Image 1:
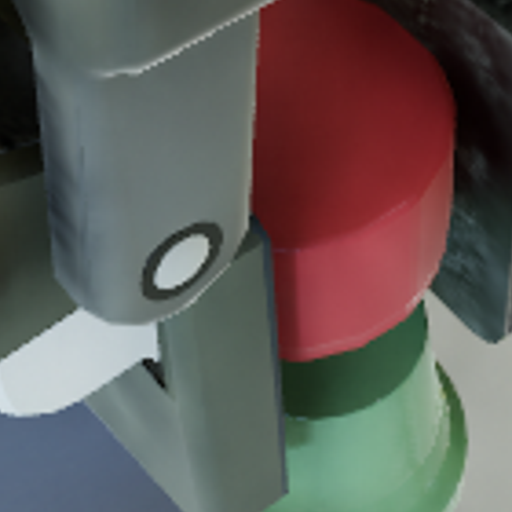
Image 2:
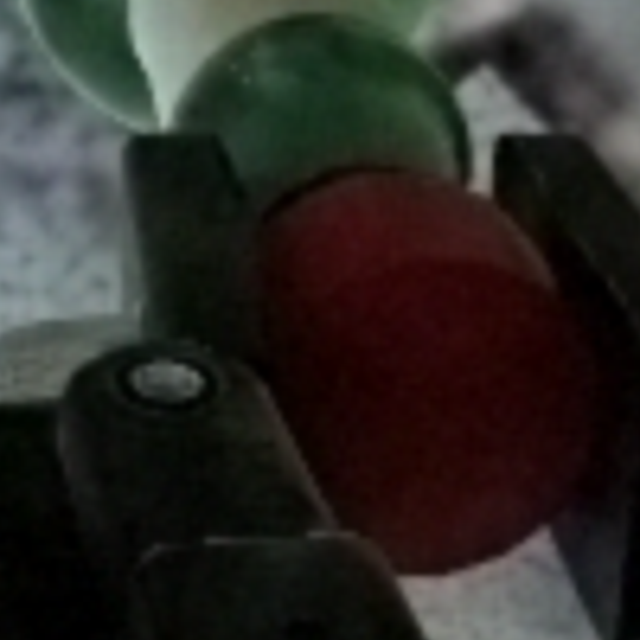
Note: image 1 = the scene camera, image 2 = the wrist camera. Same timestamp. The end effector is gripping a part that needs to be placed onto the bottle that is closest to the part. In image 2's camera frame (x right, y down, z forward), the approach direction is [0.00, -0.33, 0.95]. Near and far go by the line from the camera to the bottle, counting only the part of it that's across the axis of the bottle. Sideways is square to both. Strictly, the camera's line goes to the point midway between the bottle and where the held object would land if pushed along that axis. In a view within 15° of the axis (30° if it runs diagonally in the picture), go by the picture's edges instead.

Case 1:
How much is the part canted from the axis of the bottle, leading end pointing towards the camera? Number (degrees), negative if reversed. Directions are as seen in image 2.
-1
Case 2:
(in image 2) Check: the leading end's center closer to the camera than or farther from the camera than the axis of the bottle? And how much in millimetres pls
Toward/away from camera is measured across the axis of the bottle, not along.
1.8 mm closer
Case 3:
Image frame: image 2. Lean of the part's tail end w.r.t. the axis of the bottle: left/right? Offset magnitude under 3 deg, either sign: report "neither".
neither
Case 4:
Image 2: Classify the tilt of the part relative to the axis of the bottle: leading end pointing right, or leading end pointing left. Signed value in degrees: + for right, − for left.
0
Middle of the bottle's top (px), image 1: (316, 323)
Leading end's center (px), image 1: (293, 229)
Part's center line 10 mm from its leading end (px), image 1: (286, 150)
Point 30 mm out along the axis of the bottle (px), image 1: (304, 87)
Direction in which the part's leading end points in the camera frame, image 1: [0.12, 0.57, 0.82]
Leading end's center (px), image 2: (383, 319)
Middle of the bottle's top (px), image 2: (358, 270)
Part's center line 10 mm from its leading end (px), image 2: (409, 388)
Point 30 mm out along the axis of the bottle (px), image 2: (440, 481)
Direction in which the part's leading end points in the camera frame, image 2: [0.00, -0.32, 0.95]
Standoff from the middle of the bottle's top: 11.5 mm
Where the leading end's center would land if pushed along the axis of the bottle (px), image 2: (355, 248)
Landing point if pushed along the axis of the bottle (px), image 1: (298, 311)
